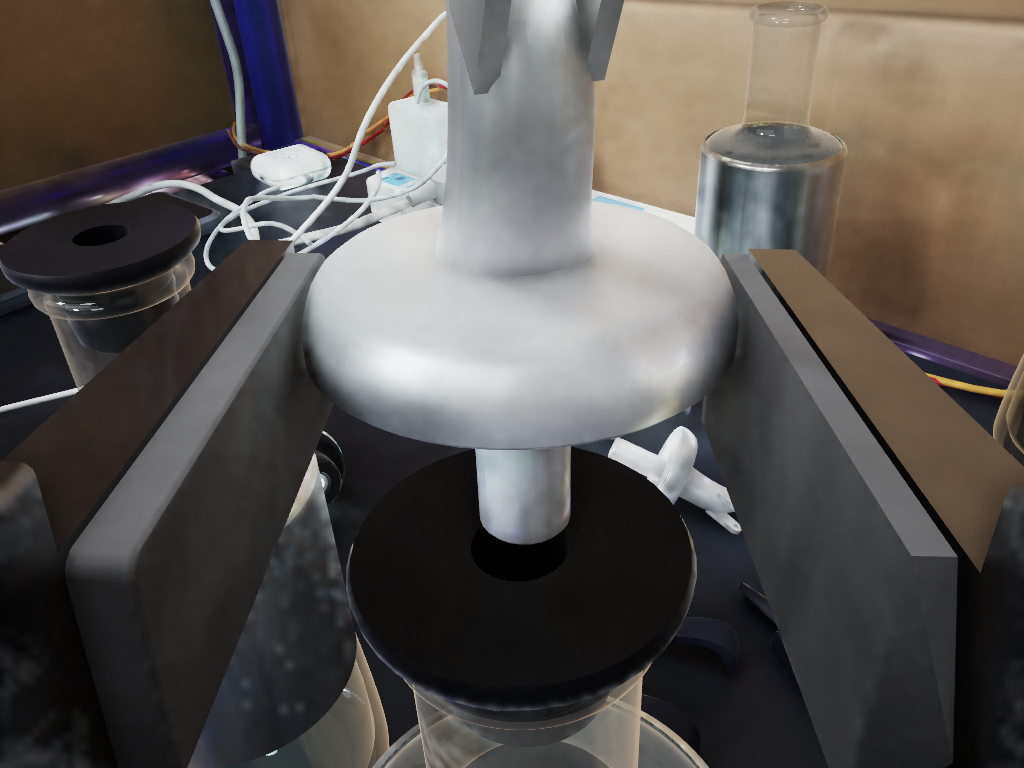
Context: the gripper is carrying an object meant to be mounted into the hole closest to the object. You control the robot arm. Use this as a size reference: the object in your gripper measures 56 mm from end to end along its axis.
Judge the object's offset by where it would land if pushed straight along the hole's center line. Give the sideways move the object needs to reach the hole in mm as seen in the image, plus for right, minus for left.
-0.7 mm

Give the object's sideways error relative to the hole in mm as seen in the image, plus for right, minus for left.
+0.7 mm

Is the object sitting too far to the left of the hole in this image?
No

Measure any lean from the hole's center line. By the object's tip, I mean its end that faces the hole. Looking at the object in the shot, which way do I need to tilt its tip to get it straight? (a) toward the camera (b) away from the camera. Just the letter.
b
